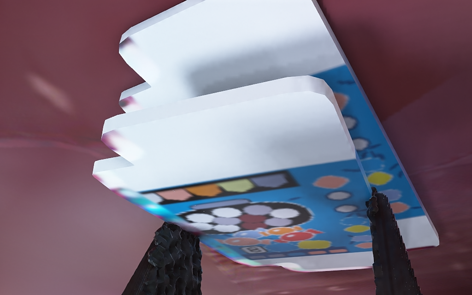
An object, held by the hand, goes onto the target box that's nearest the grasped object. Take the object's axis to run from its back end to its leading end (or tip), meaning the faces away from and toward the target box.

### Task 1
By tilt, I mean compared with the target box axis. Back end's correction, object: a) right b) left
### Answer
b
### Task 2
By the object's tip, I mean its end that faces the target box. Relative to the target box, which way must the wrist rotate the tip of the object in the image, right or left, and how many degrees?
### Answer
Right, 3 degrees
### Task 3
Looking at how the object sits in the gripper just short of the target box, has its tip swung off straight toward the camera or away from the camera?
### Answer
Its tip has swung 9° toward the camera.
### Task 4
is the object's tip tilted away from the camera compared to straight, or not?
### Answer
no
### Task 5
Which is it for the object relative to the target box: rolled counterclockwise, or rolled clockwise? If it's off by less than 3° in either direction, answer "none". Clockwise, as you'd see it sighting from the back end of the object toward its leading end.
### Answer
clockwise
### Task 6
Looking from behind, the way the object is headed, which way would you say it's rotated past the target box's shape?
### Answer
Clockwise.
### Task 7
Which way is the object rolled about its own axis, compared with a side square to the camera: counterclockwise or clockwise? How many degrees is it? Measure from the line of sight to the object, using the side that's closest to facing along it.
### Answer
counterclockwise, 17°
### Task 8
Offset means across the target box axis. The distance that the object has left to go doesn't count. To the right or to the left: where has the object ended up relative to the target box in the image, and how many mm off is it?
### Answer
To the left, 6.1 mm
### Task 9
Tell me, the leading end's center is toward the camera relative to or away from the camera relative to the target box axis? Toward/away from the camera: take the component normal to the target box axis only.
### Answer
away
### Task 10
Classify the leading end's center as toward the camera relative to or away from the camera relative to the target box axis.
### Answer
away
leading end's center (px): [276, 216]
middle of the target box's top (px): [297, 176]
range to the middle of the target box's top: 14.7 cm
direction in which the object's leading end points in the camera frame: [0.02, -0.90, 0.44]
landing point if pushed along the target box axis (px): [277, 179]
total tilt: 9°
